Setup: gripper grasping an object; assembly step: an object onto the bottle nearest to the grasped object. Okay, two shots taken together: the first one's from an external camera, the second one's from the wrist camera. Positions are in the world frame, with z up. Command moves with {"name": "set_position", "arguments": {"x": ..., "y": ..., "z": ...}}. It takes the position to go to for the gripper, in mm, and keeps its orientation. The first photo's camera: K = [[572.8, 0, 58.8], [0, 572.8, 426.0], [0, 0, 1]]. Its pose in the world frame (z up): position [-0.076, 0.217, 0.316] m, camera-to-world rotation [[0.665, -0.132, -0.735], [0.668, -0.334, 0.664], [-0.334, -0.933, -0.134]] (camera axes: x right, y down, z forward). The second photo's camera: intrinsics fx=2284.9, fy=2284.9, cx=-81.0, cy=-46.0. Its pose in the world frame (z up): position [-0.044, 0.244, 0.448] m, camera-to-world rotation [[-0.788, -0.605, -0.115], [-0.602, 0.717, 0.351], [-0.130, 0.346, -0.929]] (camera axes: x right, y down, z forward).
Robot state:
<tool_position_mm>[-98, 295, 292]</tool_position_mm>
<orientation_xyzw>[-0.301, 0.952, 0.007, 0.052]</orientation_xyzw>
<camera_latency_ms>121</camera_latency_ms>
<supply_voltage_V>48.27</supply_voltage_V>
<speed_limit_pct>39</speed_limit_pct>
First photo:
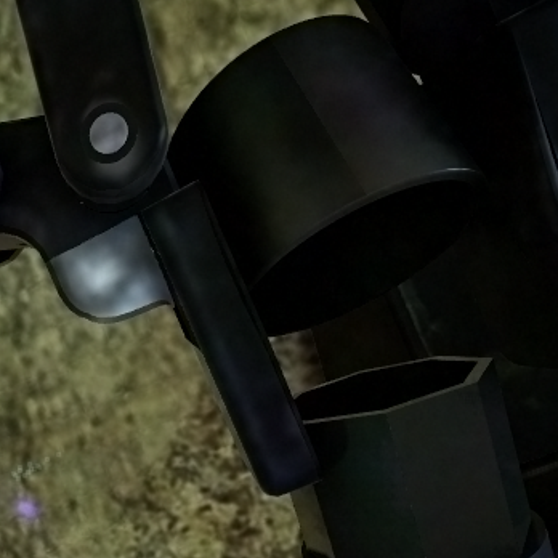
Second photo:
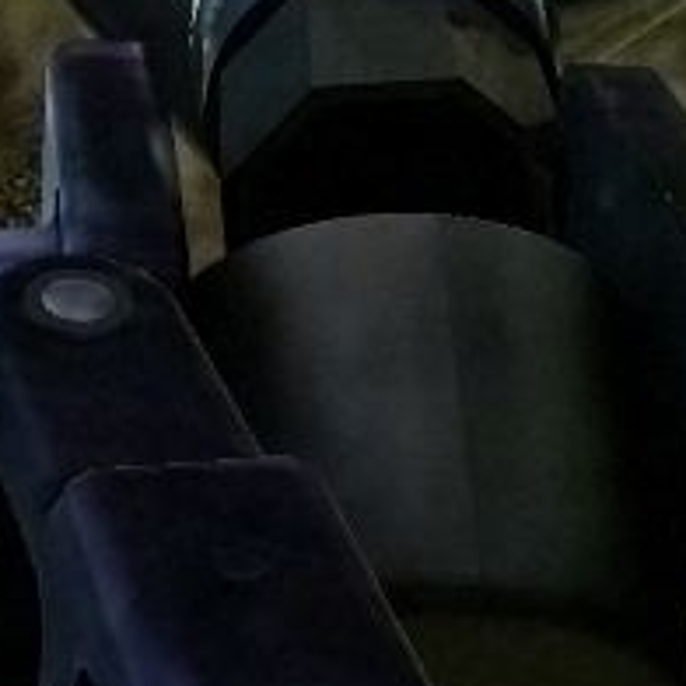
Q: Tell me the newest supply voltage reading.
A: 48.27 V
